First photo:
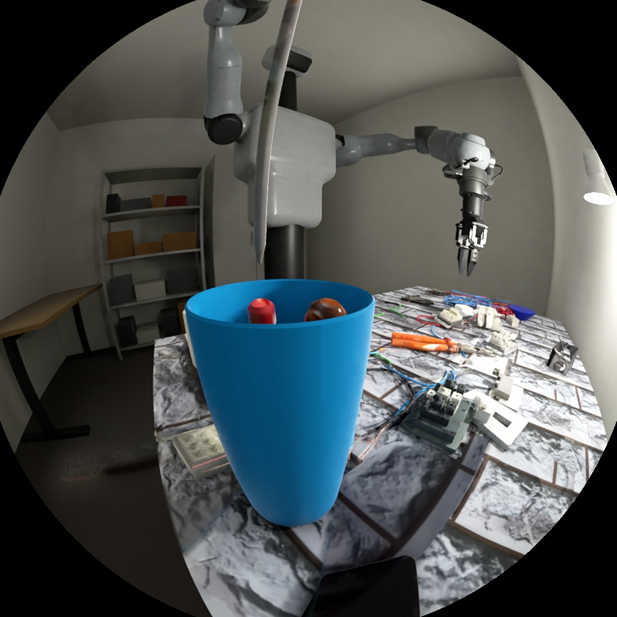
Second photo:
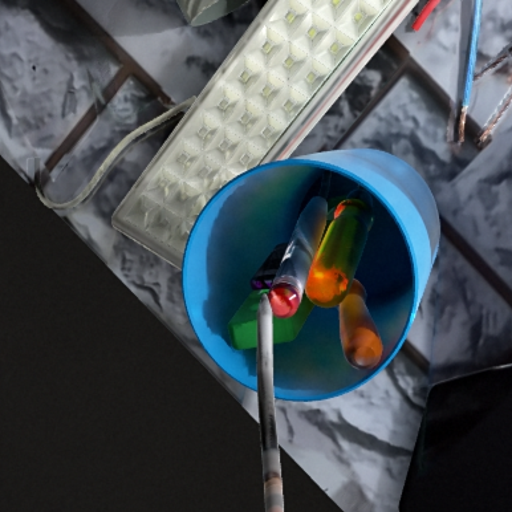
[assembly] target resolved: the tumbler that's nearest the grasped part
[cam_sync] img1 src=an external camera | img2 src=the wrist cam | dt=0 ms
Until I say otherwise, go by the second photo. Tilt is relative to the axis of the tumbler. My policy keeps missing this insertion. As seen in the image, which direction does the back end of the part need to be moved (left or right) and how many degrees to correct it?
Left, 16 degrees
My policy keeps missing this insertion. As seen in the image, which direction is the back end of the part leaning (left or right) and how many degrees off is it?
Right, 16 degrees
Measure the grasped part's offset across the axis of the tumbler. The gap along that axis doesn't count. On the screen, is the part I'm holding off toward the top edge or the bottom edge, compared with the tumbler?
bottom
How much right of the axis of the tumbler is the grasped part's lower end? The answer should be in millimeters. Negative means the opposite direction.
-8.5
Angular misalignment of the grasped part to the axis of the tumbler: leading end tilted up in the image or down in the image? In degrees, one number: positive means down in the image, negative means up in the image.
-21
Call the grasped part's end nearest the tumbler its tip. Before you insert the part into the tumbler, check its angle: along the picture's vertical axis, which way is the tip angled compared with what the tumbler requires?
Up
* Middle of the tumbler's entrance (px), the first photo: (279, 293)
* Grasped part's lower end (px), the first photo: (259, 262)
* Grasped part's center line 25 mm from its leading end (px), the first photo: (265, 208)
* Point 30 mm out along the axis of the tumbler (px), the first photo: (278, 225)
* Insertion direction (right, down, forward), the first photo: [0.00, 0.96, 0.28]
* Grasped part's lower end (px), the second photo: (264, 296)
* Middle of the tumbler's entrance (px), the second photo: (296, 285)
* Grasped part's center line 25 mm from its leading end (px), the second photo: (269, 335)
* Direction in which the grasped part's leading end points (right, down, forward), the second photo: [-0.08, -0.65, 0.75]
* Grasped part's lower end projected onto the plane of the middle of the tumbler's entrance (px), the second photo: (272, 289)
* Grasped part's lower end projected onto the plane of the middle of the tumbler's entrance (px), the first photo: (260, 293)
